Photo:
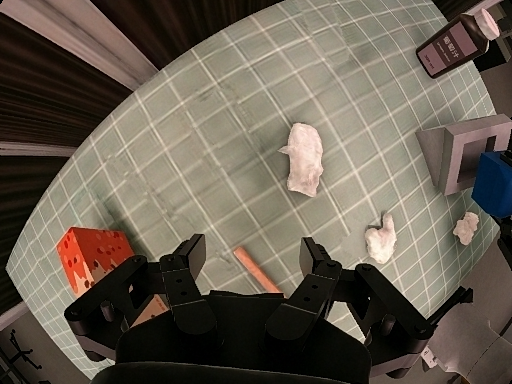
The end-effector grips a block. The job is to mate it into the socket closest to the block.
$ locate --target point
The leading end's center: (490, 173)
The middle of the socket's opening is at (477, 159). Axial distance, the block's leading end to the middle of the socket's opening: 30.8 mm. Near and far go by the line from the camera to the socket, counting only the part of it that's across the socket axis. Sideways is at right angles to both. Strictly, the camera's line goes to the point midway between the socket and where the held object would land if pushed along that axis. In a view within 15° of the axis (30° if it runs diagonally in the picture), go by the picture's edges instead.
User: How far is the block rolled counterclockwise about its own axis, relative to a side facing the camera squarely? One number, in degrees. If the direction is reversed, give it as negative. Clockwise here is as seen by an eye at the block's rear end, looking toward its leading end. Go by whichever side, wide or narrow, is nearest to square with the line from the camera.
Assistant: 27
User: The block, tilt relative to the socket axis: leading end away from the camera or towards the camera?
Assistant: Away
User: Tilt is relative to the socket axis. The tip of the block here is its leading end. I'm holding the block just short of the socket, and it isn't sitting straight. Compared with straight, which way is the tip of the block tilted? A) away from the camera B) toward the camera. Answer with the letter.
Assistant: A
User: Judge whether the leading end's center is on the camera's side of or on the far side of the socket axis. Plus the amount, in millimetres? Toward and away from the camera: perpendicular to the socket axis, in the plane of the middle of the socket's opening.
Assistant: Hard to tell from this view: somewhere between 0.0 mm and 12.0 mm to the far side. I'd look again from closer, or from another side.
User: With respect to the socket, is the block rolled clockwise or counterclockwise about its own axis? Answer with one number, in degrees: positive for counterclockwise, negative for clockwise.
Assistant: -10
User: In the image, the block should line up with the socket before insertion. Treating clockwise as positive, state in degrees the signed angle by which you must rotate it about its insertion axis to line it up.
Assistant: -10°
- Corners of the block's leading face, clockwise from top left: (480, 152), (507, 149), (497, 191), (470, 197)
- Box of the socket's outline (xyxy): [456, 135, 496, 183]
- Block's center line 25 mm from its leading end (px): (501, 183)
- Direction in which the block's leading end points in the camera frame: [0.13, -0.51, 0.85]
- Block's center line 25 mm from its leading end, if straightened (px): (500, 186)
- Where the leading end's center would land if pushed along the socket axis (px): (478, 159)
